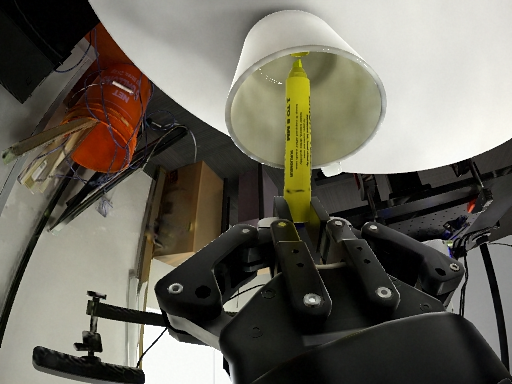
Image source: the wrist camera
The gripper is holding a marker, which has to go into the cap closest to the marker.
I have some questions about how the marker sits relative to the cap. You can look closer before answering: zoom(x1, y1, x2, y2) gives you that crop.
zoom(250, 20, 350, 120)
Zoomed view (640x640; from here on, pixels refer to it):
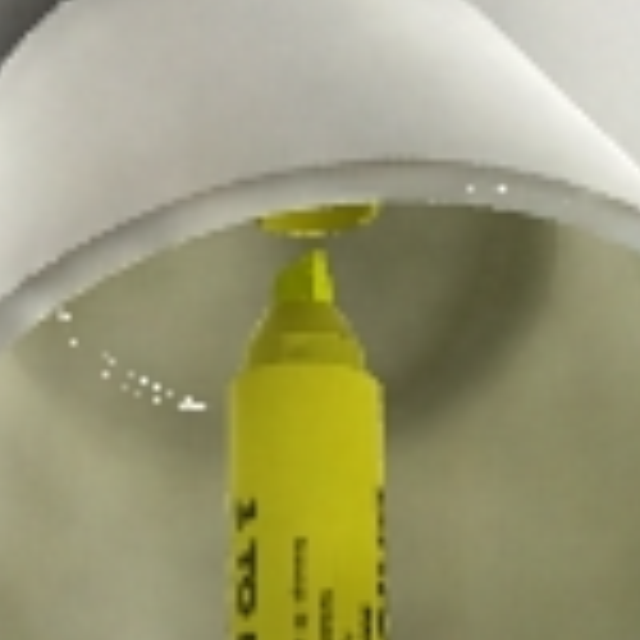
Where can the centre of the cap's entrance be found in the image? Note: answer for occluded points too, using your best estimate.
[306, 206]
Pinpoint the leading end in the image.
[304, 252]
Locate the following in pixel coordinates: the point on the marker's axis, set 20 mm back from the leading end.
[309, 423]
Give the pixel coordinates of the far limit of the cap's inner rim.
[307, 232]
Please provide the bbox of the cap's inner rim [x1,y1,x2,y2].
[239, 178, 373, 232]
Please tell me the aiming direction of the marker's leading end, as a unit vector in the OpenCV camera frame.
[0.01, -1.00, -0.08]
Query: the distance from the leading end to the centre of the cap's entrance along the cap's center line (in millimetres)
7
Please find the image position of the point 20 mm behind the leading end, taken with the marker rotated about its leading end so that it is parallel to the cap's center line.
[308, 425]
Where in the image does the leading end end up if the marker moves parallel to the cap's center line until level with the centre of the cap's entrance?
[303, 198]
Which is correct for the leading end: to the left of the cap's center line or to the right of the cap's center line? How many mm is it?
0 mm
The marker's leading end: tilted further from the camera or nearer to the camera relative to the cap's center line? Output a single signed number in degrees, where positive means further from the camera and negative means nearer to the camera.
2
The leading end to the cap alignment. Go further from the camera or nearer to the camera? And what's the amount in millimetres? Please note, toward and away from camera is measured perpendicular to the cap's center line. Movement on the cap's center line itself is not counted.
2 mm further
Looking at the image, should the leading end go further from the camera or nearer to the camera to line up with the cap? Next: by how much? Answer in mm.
2 mm further
